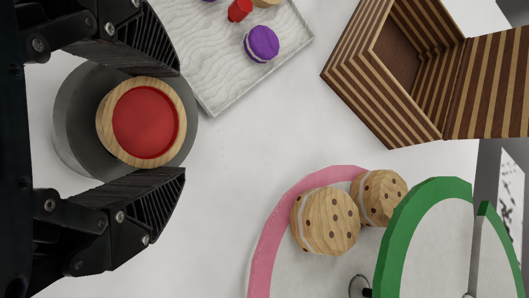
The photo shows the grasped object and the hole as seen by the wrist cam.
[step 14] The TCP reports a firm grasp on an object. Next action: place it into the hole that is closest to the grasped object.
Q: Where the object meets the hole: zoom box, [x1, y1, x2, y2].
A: [0, 10, 230, 240]
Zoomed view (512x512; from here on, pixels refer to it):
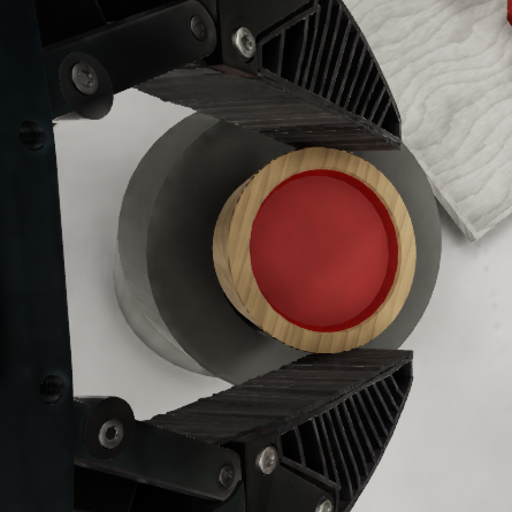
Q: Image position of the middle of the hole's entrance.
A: [315, 253]
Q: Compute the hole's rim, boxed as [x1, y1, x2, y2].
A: [215, 157, 399, 344]
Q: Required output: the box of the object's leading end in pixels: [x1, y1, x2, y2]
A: [211, 167, 370, 334]
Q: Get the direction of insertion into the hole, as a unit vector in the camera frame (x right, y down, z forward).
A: [-0.70, -0.21, 0.69]
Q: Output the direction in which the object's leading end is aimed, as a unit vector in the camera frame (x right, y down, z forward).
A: [-0.77, -0.05, 0.64]
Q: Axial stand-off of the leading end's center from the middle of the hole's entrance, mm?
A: 9.6 mm
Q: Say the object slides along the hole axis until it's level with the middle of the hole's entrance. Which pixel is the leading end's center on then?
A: [282, 246]
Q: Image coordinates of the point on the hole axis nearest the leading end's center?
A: [331, 258]
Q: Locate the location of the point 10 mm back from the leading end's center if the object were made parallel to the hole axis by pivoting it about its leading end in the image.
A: [314, 257]
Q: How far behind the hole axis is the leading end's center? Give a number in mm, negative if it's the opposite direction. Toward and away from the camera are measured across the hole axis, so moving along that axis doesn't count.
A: -9.5
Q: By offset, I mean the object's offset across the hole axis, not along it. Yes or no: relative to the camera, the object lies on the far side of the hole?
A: No
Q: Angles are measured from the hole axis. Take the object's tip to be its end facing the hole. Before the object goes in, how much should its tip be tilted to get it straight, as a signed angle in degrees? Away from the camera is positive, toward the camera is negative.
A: +2°
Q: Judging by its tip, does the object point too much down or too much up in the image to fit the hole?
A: down
